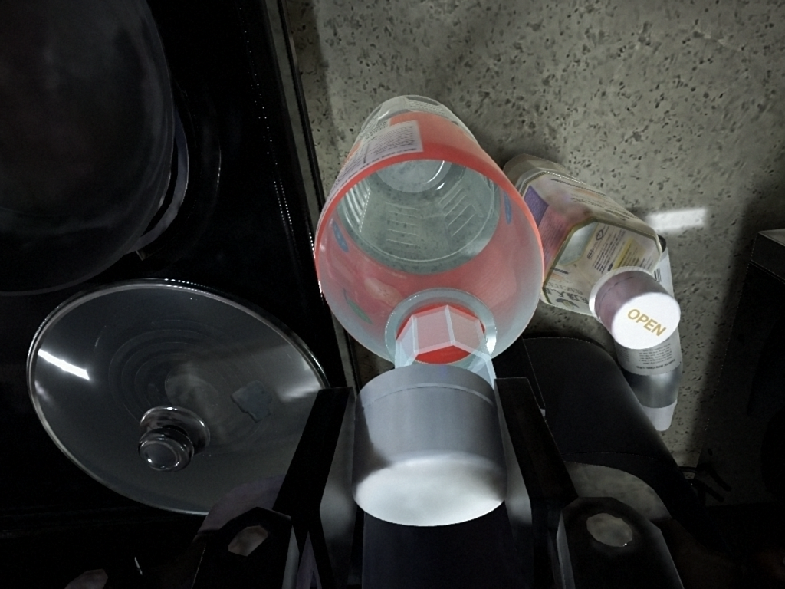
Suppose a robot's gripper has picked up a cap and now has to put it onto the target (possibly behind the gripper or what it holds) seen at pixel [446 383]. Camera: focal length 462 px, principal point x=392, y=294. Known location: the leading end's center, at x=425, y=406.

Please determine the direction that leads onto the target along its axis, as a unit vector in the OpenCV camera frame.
[0.01, -0.47, 0.88]

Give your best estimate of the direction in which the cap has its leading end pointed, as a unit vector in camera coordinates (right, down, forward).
[-0.01, -0.68, 0.74]

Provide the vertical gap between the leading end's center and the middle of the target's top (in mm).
12.1

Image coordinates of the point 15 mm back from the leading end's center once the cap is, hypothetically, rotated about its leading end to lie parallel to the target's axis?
x=429, y=458

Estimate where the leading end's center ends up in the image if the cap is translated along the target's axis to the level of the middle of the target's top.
x=423, y=372

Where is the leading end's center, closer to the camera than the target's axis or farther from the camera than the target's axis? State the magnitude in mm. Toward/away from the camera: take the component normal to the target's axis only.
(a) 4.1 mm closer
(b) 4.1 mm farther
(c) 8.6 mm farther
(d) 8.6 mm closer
a

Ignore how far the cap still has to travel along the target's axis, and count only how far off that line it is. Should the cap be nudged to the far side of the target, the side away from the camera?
Yes

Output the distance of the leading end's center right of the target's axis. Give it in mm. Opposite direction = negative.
-5.5

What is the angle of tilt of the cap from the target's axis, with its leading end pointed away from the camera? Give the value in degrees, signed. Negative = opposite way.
-14.8

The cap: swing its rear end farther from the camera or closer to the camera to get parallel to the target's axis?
closer
